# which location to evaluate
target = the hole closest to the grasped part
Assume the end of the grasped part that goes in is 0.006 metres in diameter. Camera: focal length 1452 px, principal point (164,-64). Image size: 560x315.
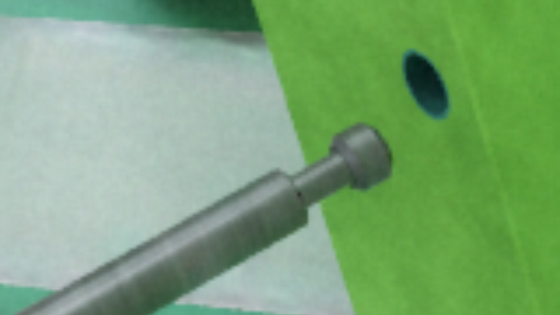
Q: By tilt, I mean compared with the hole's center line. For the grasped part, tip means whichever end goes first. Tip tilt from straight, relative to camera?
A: 6° toward the camera.
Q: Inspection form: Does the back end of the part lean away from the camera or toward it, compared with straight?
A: The back end leans 6° away from the camera.
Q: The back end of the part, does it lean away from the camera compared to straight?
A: Yes
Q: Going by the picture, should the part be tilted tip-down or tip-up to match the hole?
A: tip-down
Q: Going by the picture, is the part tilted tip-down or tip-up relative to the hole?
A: tip-up
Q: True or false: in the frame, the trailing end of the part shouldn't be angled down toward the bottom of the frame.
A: True
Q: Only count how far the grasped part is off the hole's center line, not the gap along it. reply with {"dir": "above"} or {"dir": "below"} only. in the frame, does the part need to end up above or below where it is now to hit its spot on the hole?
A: {"dir": "above"}
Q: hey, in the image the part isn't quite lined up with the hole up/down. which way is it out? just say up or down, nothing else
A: down
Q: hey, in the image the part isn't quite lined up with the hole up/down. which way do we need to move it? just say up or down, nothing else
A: up
